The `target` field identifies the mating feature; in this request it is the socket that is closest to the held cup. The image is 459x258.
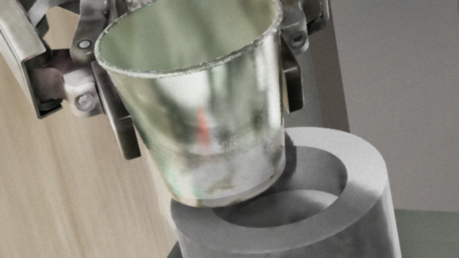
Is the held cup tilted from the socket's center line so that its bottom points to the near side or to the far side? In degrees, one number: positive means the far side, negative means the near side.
-2

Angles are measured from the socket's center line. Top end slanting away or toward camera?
away

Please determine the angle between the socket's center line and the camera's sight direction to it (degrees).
57

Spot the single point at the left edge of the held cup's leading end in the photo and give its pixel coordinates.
(166, 189)

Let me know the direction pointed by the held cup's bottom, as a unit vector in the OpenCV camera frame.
[0.21, 0.86, 0.47]

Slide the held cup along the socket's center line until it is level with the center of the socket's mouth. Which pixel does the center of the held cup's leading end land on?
(230, 190)

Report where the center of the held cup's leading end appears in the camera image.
(226, 175)

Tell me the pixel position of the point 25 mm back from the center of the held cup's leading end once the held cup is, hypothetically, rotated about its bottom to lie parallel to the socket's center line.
(213, 120)

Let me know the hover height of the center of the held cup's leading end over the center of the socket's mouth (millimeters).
7.0

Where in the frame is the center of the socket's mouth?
(277, 185)

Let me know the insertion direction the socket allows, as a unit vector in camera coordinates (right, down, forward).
[0.20, 0.84, 0.50]

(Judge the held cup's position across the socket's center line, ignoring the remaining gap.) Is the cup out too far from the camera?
Yes

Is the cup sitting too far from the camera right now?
Yes
